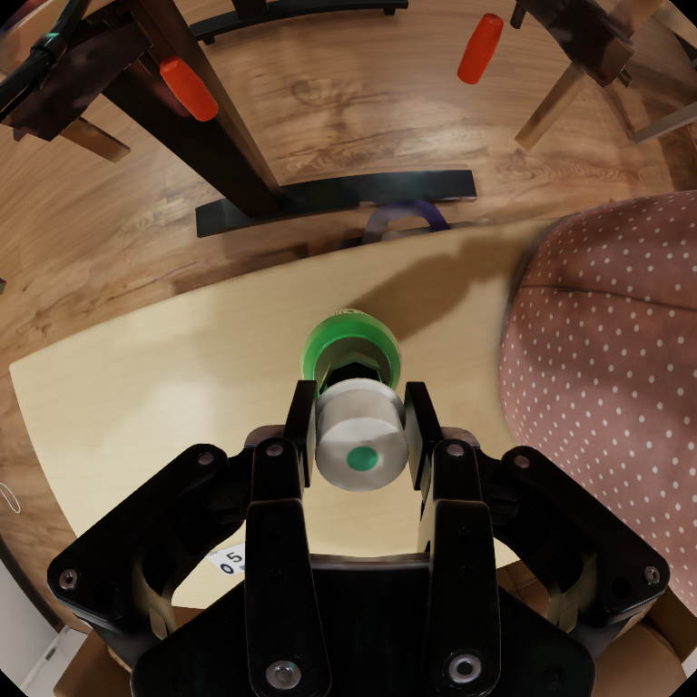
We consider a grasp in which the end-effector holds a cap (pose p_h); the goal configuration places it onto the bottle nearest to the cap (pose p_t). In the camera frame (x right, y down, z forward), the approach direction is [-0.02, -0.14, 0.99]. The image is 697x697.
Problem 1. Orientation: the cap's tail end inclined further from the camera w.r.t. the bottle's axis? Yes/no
Yes
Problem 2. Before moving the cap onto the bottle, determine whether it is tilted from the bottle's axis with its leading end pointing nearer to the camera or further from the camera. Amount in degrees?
Nearer, 10 degrees
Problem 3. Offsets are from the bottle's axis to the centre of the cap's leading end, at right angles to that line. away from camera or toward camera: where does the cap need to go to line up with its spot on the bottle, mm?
toward camera, 6.9 mm
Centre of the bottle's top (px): (354, 393)
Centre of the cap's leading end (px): (358, 421)
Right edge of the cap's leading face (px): (406, 414)
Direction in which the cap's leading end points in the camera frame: [-0.04, -0.31, 0.95]
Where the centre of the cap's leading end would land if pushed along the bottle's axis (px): (356, 409)
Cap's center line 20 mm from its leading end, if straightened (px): (361, 443)
